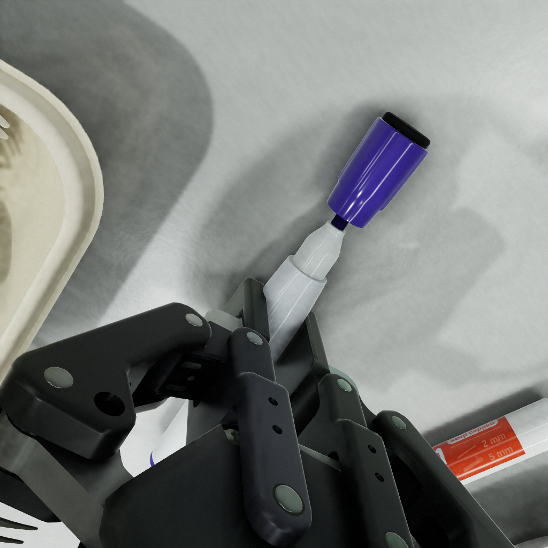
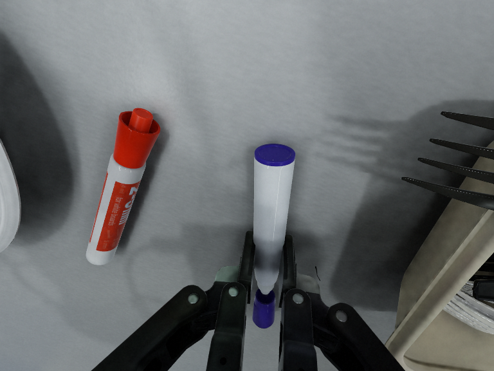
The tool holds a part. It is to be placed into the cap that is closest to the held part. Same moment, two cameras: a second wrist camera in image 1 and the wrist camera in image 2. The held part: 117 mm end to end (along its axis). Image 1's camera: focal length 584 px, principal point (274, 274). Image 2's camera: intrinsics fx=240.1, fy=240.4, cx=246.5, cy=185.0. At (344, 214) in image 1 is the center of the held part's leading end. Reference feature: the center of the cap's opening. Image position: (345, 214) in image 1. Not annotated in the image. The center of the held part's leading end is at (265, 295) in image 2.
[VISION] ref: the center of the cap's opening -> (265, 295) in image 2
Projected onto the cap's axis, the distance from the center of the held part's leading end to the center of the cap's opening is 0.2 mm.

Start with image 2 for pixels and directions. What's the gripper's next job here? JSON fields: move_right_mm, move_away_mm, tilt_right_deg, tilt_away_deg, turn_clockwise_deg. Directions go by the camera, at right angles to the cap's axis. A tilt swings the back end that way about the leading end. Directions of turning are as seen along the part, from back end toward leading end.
{"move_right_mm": -0.2, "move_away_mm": 0.0, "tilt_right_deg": 1, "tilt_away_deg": 2, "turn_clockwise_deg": 0}
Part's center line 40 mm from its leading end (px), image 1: (277, 312)
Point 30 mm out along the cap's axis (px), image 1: (293, 287)
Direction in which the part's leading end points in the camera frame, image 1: [0.53, -0.79, -0.32]
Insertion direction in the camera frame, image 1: [0.54, -0.77, -0.35]
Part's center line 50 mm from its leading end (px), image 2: (268, 250)
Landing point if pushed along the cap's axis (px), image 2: (265, 295)
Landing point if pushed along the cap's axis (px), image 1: (345, 214)
